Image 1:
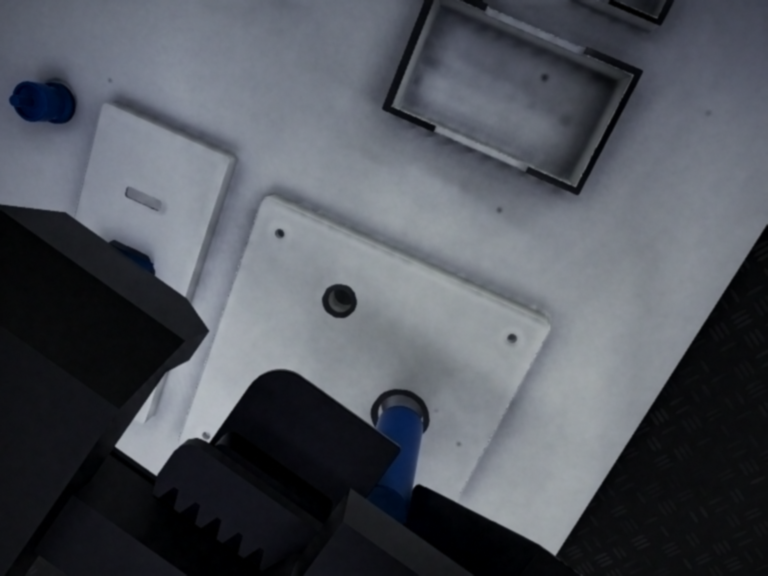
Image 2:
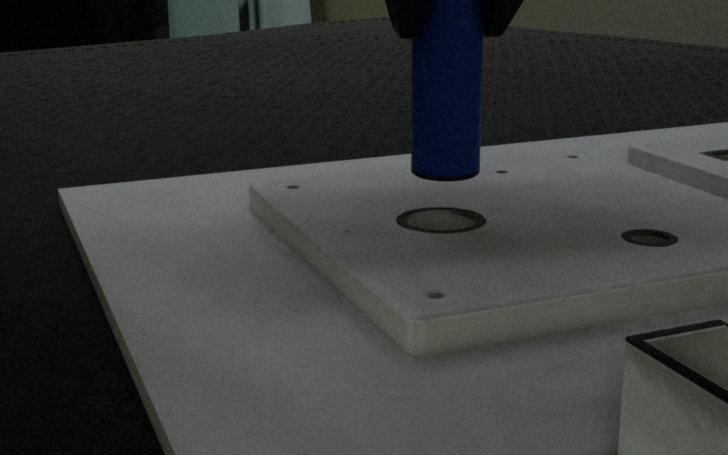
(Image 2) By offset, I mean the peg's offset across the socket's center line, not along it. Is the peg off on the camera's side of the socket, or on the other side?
the camera's side
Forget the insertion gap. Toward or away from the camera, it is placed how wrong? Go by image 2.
Too much toward the camera
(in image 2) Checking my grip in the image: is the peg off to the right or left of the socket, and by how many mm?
Right, 0.9 mm
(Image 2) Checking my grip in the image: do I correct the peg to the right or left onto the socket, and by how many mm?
Left, 0.9 mm
